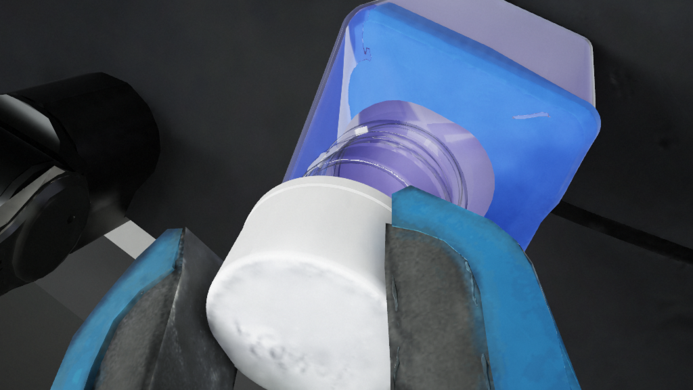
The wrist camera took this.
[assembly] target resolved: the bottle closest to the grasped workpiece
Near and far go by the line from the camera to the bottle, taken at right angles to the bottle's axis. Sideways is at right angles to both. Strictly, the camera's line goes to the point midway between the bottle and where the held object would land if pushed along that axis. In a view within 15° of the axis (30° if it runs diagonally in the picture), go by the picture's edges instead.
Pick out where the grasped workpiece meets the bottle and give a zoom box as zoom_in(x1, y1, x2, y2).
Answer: zoom_in(150, 40, 500, 390)
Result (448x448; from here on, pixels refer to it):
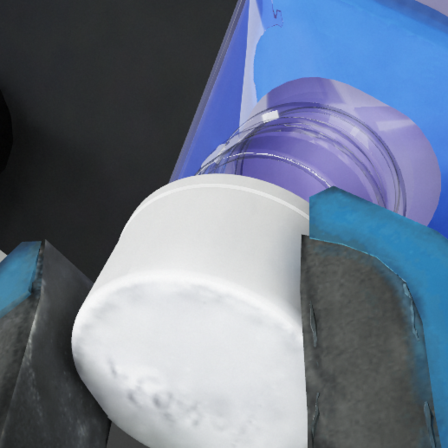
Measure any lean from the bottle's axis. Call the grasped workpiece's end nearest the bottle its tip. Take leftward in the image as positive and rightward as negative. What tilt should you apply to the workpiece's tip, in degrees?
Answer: -10.8°
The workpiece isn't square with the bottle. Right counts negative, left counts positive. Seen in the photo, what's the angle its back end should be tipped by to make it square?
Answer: 10.8°
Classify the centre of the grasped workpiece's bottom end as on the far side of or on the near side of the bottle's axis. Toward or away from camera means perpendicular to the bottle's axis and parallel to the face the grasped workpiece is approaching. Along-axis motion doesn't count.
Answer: Far side
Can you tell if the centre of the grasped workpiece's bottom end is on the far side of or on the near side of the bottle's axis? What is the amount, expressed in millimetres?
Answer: 2.7 mm to the far side
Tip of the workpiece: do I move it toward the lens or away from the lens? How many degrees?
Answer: Away from the lens, 8.5°
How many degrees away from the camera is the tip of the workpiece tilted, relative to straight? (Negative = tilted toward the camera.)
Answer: -8.5°
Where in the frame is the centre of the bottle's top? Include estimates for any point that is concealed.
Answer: (264, 241)
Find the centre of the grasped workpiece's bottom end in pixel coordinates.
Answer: (239, 278)
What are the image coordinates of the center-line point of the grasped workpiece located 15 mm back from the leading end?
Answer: (213, 341)
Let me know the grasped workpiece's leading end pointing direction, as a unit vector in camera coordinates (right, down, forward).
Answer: [0.25, -0.55, 0.80]
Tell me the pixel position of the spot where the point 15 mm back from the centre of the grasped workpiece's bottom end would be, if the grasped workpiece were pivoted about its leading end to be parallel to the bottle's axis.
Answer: (205, 322)
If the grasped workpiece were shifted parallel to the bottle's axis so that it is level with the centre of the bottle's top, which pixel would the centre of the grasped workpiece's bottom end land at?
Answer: (259, 254)
